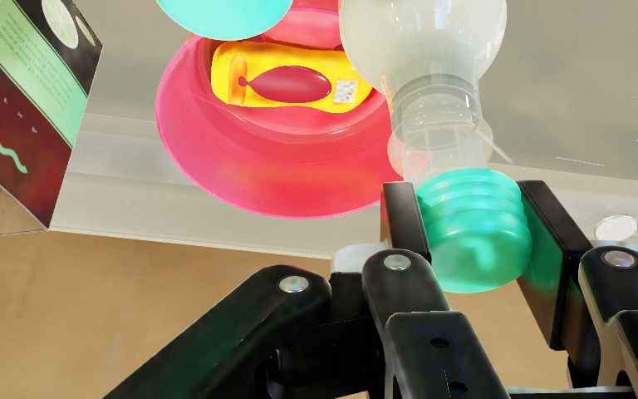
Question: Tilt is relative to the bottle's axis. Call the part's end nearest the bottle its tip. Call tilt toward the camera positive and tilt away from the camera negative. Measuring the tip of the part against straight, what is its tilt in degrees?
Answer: +2°

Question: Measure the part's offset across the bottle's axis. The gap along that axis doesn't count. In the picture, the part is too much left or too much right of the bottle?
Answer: Too much right

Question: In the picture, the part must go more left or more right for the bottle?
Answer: More left
